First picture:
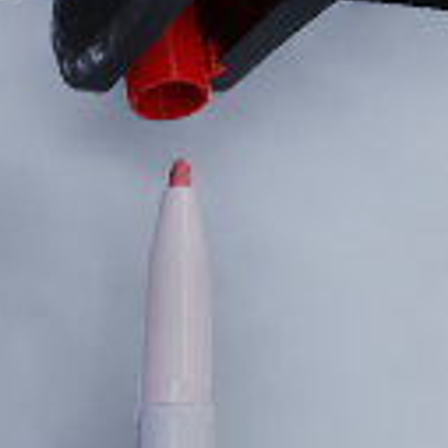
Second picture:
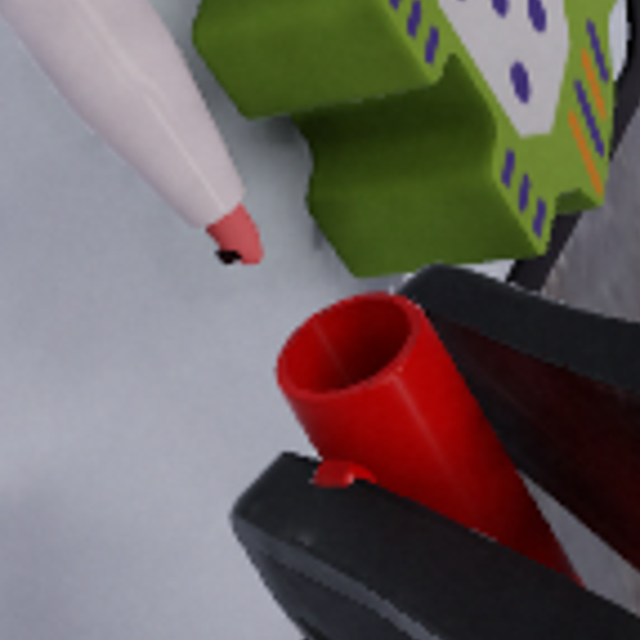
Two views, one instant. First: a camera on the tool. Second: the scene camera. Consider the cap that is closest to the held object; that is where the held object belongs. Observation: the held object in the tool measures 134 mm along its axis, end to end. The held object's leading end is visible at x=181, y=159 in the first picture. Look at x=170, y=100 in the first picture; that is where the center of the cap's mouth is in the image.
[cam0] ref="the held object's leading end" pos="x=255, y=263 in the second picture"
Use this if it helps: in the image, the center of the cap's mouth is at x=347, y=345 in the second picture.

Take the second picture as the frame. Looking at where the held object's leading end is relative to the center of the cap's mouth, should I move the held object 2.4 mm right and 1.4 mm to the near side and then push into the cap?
Not yet. Swing the held object's back end 5 deg right and 16 deg to the near side, pivoting on its leading end. Then make that move, and push it straight in.
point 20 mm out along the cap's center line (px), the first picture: x=193, y=232
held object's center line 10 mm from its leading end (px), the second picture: x=166, y=139
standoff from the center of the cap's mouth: 7.8 mm
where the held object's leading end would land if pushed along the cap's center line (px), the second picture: x=308, y=352
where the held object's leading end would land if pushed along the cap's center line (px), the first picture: x=172, y=111
